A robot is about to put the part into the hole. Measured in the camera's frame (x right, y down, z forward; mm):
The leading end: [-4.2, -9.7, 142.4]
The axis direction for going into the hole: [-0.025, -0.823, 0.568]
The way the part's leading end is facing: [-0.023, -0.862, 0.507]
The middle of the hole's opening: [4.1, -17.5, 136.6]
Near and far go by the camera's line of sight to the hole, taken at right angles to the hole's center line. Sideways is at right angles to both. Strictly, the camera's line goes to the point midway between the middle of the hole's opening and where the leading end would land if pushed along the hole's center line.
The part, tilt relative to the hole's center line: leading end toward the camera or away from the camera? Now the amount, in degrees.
toward, 4.1 degrees
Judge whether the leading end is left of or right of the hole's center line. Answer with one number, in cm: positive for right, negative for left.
-0.85
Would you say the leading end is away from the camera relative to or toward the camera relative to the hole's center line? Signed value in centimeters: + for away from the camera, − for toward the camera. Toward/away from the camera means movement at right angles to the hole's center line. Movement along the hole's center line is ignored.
0.90
